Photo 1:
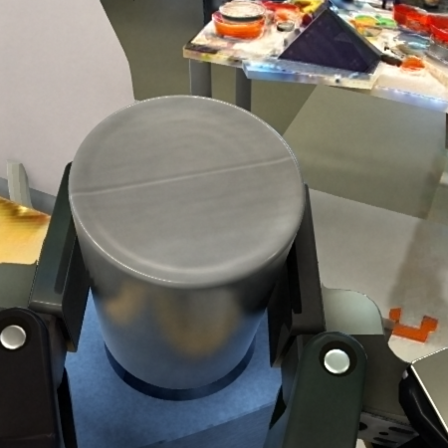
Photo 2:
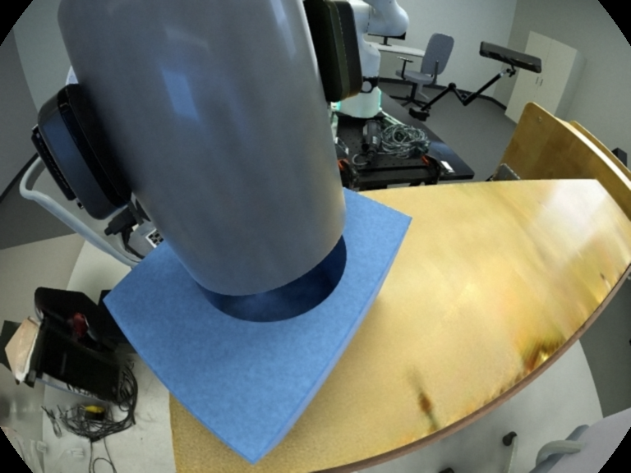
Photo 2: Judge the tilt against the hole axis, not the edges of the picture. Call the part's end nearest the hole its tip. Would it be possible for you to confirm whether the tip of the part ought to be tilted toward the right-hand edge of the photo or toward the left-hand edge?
It ought to be tilted toward the left-hand edge.
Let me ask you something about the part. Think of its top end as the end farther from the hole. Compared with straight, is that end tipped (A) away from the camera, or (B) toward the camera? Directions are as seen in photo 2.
A
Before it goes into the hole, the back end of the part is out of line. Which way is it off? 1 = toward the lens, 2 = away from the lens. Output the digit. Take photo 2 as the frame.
2
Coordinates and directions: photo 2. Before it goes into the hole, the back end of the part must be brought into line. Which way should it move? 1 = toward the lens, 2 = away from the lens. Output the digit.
1
